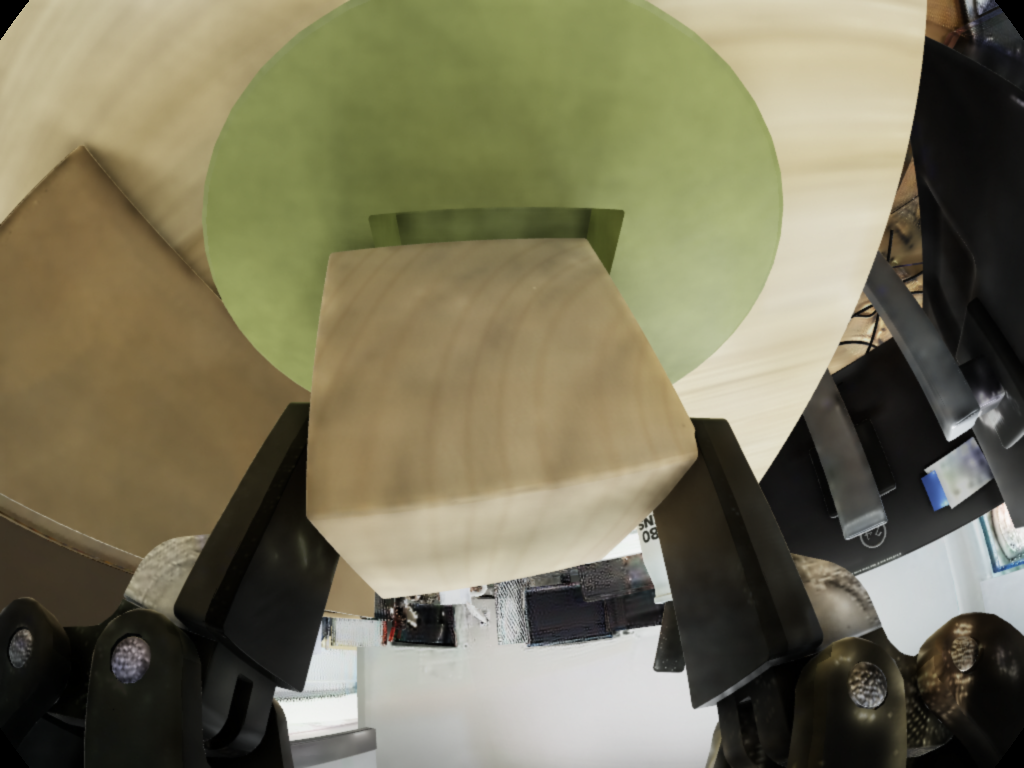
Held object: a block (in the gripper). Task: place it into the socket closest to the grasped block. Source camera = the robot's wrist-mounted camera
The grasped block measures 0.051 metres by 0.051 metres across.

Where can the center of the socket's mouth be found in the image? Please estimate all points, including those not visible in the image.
[497, 299]

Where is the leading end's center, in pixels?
[459, 333]

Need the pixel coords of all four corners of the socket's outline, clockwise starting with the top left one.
[367, 215], [625, 209], [586, 361], [407, 368]

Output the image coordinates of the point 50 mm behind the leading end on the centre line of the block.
[505, 547]

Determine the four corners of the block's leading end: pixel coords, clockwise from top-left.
[328, 251], [587, 236], [546, 389], [367, 410]

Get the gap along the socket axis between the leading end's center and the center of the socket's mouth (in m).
0.008 m

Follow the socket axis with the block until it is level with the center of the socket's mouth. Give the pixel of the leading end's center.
[460, 308]

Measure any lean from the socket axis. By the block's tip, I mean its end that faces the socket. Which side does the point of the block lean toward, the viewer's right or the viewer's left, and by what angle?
The viewer's left, 9°

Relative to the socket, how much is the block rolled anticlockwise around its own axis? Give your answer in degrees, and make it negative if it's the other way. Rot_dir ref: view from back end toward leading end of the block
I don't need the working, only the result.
-5

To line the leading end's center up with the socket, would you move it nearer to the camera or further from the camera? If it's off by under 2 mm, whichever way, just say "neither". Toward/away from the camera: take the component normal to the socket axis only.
nearer

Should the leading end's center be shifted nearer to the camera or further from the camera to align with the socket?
nearer

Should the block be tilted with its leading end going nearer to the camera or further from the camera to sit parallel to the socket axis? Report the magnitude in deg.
nearer, 4°

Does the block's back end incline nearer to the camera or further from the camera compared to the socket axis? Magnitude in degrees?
nearer, 4°
